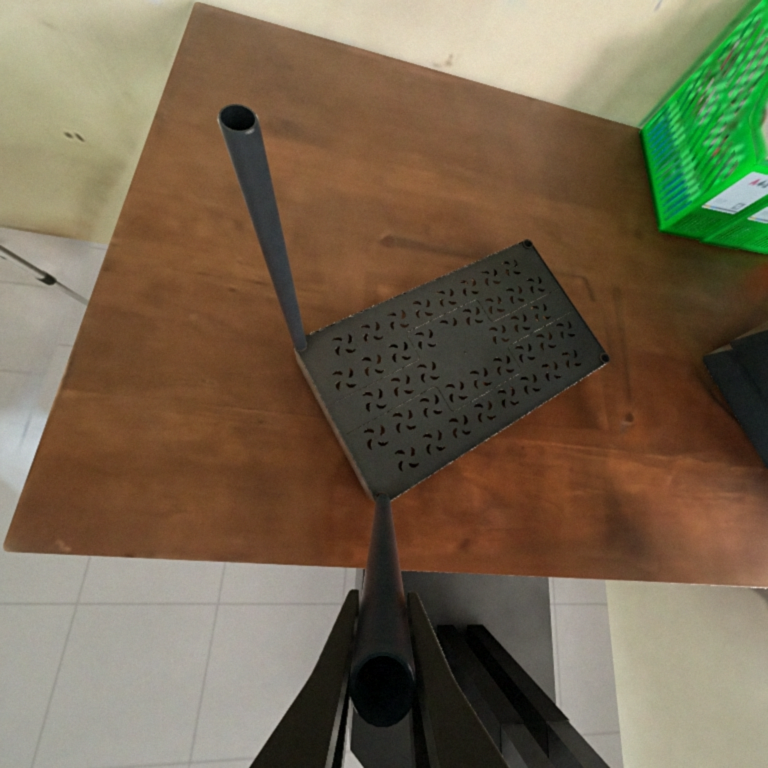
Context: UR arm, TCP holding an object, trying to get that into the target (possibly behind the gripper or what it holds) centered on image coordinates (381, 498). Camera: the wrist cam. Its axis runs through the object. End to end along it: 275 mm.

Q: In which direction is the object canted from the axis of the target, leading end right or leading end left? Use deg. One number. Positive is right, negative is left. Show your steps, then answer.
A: Leading end at (383, 499)
50 mm back along its center line: (383, 507)
If it were straight, that would be at (391, 506)
The difference has a component of 8.5 px left
At about 1.03 px/mm, that's 8.5 / 1.03 = 8.3 mm
Its tail end leans asin(8.3 / 50) = 10° that way, so its leading end points right
Final answer: 10
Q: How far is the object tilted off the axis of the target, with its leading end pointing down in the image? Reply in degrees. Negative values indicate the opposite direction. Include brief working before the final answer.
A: Leading end at (383, 499)
50 mm back along its center line: (383, 507)
If it were straight, that would be at (391, 506)
The difference has a component of 1.3 px down in the image
At about 1.12 px/mm, that's 1.3 / 1.12 = 1.2 mm
Its tail end leans asin(1.2 / 50) = 1° that way, so its leading end points up in the image
Final answer: -1
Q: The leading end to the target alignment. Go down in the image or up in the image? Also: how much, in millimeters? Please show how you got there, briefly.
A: Leading end at (383, 499), target at (381, 498)
Gap along the axis ≈ 3.4 mm
Pushed straight in, it lands at (382, 499)
Its miss has a component of 0.7 px down in the image
Scale that way ≈ 0.94 px/mm
Offset = 0.7 / 0.94 = 0.7 mm
Final answer: Up, 0.7 mm
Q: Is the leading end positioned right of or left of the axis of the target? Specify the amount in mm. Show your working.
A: Leading end at (383, 499), target at (381, 498)
Gap along the axis ≈ 3.4 mm
Pushed straight in, it lands at (382, 499)
Its miss has a component of 0.8 px right
Scale that way ≈ 0.88 px/mm
Offset = 0.8 / 0.88 = 0.9 mm
Final answer: Right, 0.9 mm
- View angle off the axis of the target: 12 deg
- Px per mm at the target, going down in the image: 0.9
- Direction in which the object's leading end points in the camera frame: [0.00, 0.21, 0.98]
